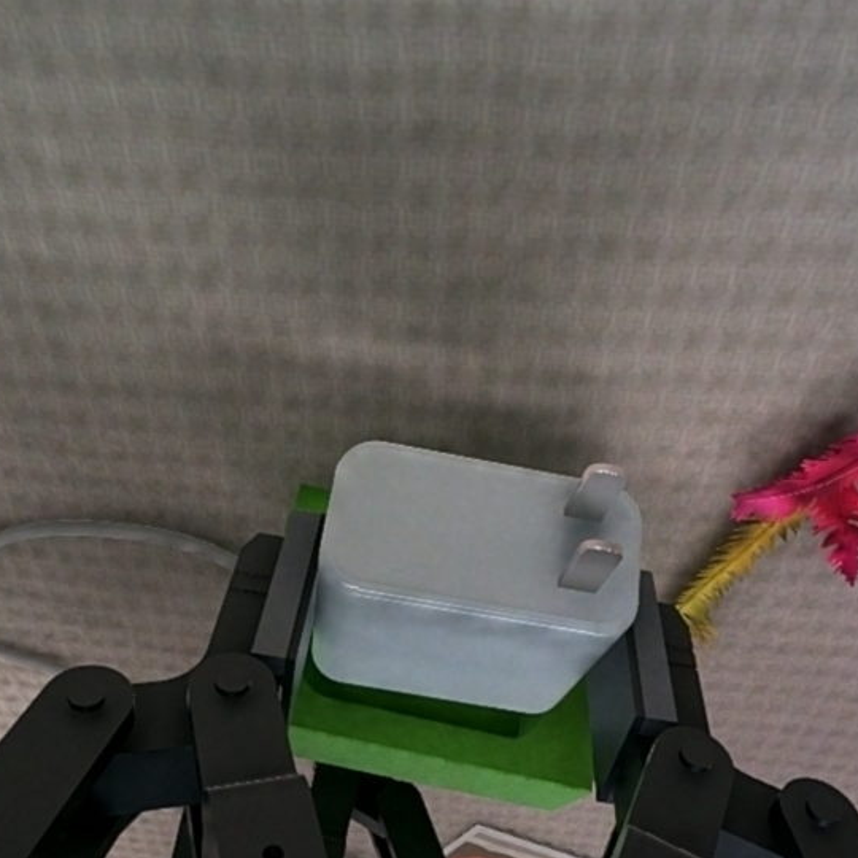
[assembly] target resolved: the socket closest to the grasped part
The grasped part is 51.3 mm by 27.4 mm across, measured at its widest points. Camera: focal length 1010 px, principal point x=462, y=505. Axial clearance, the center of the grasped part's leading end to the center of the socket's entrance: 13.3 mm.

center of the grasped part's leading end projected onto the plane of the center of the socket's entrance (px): x=430, y=652
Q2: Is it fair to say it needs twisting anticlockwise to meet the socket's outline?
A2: No
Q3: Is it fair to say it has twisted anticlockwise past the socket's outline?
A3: Yes
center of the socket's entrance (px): x=430, y=652
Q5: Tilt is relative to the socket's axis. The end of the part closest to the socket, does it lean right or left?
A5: It leans right.
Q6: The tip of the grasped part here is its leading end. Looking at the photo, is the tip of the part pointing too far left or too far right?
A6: It's pointing too far right.
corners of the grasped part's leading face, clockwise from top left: x=331, y=553, x=569, y=595, x=558, y=720, x=306, y=678
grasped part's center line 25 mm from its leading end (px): x=462, y=592
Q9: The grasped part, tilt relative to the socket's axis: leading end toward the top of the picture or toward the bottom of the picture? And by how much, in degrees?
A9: down, 1°
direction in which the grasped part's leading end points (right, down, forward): [-0.16, 0.43, 0.89]
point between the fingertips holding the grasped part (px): x=463, y=589
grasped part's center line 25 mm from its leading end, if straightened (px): x=471, y=595
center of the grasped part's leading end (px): x=443, y=635
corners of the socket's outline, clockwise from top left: x=325, y=562, x=554, y=617, x=538, y=744, x=294, y=690
